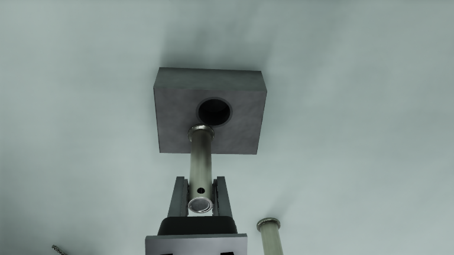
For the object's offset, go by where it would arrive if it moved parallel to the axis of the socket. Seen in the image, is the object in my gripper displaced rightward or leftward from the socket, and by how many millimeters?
Leftward, 9 mm
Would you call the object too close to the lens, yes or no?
No
